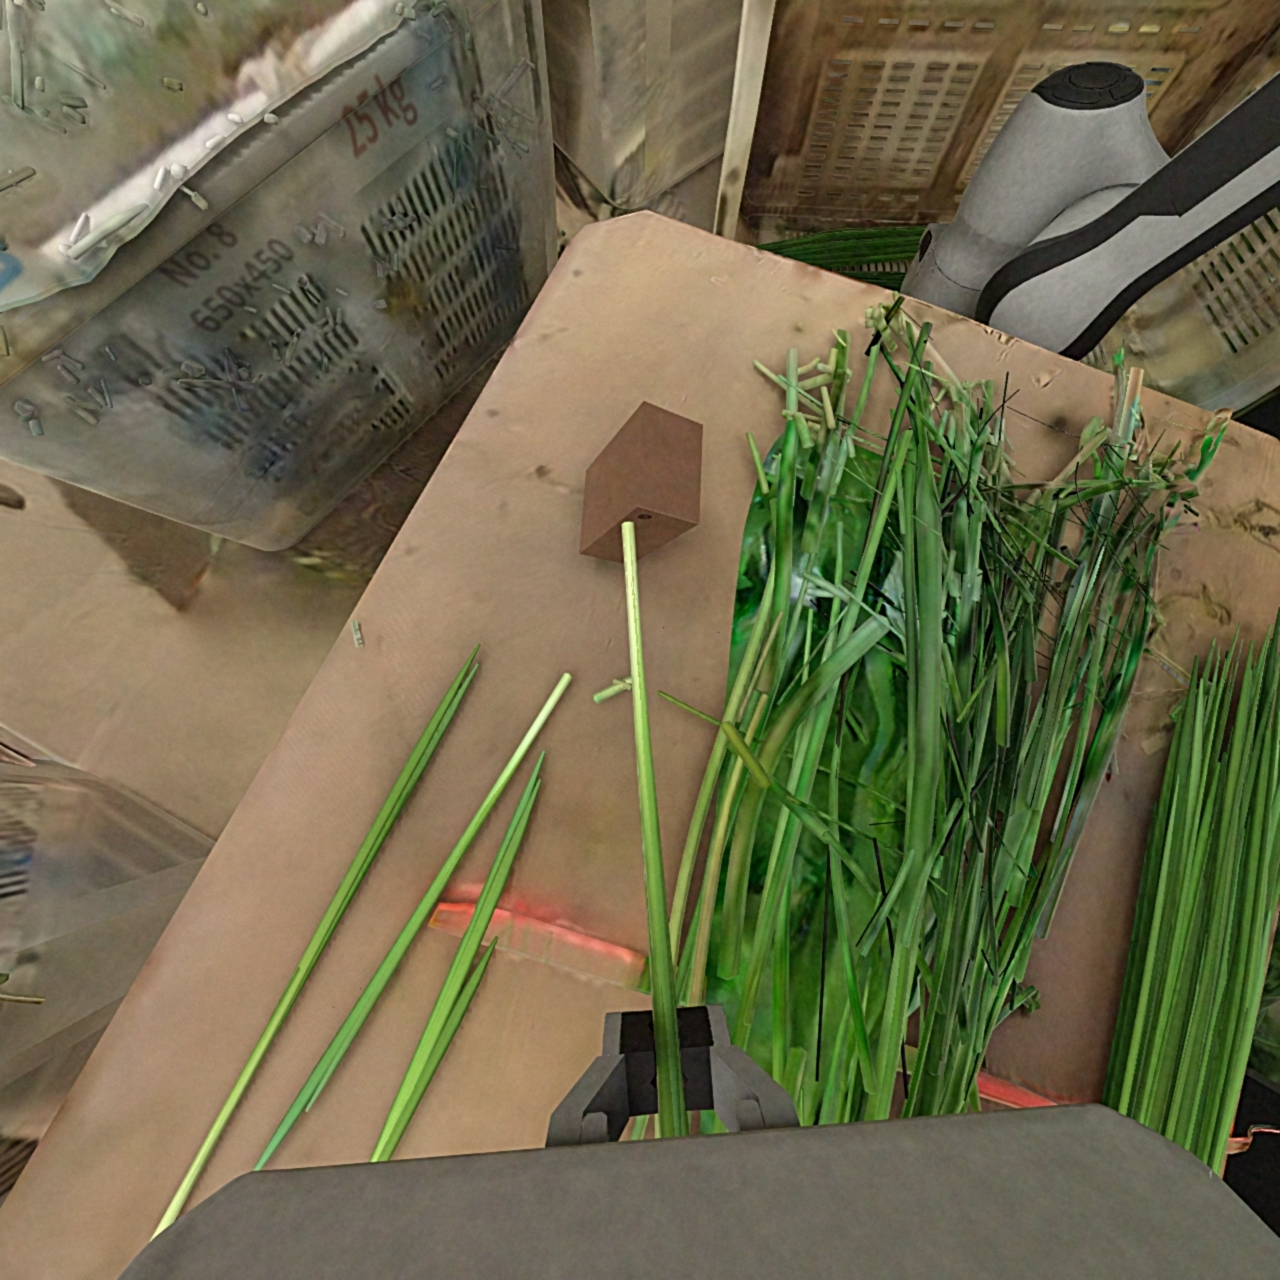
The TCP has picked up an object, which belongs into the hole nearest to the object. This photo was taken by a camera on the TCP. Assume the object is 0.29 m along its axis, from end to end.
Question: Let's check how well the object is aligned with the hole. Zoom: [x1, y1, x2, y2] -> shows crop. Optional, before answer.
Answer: [550, 470, 690, 610]
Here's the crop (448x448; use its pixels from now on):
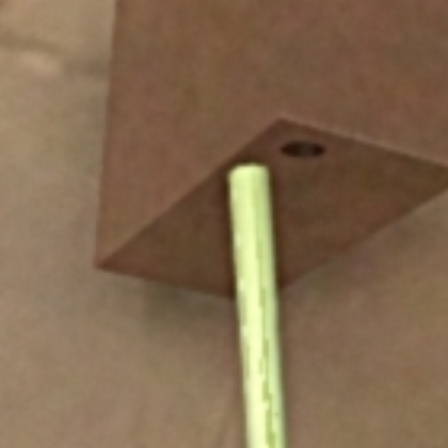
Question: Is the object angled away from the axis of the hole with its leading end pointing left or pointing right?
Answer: Left
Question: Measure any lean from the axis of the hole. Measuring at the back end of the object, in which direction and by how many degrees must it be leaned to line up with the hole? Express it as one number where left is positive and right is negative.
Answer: +7.0°
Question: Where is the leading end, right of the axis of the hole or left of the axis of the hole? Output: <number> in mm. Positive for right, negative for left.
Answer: -6.9
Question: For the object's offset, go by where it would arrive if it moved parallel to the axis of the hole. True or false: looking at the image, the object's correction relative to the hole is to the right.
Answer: True
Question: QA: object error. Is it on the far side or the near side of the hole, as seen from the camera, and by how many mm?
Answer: Near side, 5.1 mm
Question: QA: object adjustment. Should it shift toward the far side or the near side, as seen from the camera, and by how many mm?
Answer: Far side, 5.1 mm
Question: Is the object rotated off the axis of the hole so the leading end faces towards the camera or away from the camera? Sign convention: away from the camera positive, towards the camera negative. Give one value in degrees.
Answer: 5.1
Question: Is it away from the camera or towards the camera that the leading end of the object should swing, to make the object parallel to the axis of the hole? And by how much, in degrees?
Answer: 5.1° towards
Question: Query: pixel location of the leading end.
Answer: (248, 166)
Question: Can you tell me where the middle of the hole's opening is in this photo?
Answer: (303, 150)
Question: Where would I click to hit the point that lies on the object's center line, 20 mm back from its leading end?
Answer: (258, 313)
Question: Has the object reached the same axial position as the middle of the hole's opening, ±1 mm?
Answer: No
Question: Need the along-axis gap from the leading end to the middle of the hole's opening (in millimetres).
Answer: 5.1
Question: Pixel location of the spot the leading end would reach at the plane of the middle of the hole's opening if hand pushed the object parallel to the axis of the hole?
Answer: (250, 129)
